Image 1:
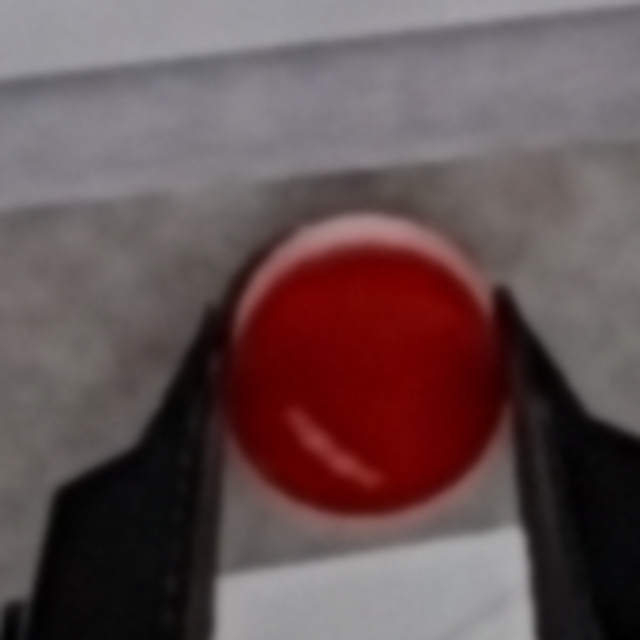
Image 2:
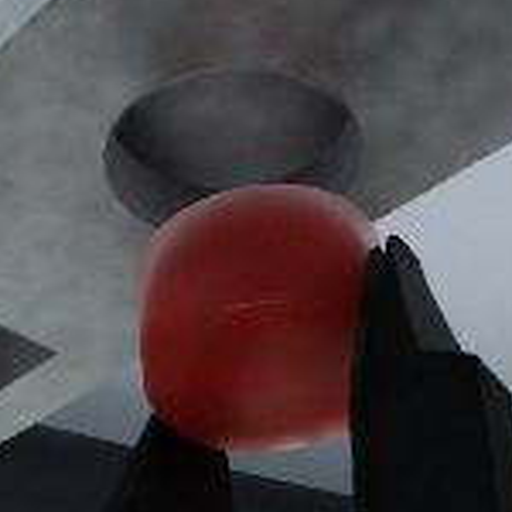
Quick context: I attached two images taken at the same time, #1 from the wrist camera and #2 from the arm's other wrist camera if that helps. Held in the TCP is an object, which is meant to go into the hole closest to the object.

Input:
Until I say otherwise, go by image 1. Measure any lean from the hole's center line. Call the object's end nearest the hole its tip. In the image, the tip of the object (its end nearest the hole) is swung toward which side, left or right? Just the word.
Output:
right

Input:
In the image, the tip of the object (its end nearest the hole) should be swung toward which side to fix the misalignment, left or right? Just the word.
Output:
left

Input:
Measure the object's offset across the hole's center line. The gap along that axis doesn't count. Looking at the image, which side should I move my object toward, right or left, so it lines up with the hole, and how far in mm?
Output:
Left, 3.3 mm

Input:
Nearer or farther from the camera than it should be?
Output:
nearer

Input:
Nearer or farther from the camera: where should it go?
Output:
farther
